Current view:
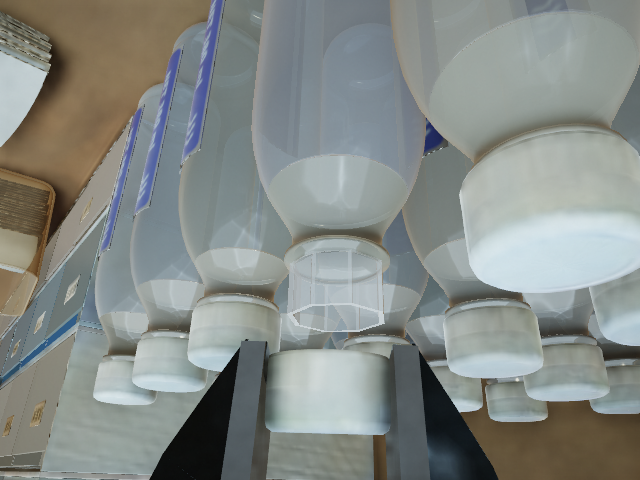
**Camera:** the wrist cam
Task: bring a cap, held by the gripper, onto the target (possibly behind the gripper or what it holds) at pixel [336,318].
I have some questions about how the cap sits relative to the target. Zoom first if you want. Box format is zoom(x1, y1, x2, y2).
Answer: zoom(220, 250, 410, 440)
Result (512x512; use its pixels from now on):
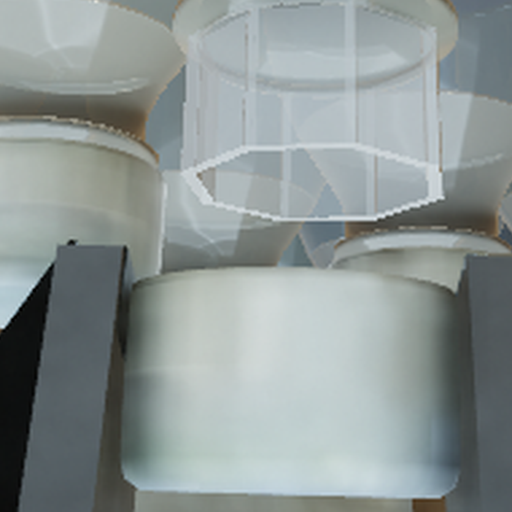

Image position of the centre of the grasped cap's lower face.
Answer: (292, 293)

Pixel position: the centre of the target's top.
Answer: (314, 185)

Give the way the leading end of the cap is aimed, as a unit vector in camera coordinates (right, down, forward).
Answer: [0.03, -0.93, 0.37]

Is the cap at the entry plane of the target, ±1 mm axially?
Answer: no

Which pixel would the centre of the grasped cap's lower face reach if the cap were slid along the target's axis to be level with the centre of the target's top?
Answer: (294, 193)

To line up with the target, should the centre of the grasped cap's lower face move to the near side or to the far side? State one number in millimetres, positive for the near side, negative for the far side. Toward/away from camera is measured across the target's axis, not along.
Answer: +3

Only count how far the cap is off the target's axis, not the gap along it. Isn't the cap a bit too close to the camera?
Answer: No

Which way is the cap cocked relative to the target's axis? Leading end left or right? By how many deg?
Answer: 0 degrees

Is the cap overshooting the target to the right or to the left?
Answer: left

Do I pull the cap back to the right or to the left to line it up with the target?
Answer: right

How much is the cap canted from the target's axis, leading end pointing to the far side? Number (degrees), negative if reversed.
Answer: -5

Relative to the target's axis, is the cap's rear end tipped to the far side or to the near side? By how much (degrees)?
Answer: far side, 5 degrees
